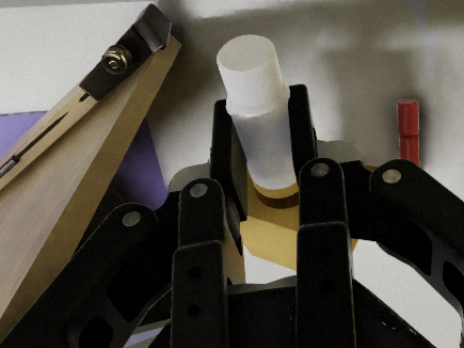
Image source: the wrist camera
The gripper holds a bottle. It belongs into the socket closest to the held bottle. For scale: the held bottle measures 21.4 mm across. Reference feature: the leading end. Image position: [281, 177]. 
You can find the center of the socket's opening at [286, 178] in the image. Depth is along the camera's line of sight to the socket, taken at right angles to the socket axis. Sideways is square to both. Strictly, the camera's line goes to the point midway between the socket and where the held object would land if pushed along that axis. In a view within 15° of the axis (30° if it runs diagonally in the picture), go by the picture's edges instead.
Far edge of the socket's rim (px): [274, 155]
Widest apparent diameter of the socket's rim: 70 px
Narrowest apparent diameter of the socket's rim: 55 px
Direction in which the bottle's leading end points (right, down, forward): [0.12, 0.58, 0.80]
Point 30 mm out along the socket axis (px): [261, 131]
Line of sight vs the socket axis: 38°
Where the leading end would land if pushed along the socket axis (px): [282, 180]
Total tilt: 8°
